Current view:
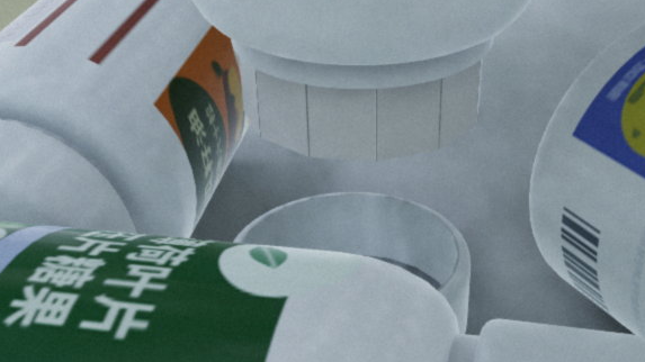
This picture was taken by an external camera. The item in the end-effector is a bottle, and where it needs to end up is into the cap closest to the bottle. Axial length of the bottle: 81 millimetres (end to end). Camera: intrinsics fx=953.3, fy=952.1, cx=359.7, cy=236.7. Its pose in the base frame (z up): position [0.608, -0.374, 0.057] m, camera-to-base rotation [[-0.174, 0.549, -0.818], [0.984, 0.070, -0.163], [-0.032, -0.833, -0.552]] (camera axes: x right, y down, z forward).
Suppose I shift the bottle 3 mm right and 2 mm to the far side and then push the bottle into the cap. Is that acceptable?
No. That move goes the wrong way. Shift the bottle 3 mm left and 2 mm to the far side. Then slide it straight in.
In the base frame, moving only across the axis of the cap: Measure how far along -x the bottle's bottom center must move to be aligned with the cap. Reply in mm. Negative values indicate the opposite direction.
1
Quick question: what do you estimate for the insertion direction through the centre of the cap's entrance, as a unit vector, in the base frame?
[0.00, 0.00, -1.00]
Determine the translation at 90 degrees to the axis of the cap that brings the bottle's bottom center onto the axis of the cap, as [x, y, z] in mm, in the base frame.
[-0.9, -3.6, 0.0]
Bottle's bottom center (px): (362,104)
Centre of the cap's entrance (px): (346,251)
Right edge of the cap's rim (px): (457,247)
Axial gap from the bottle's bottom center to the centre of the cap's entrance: 27 mm
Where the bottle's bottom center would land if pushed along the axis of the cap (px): (368,256)
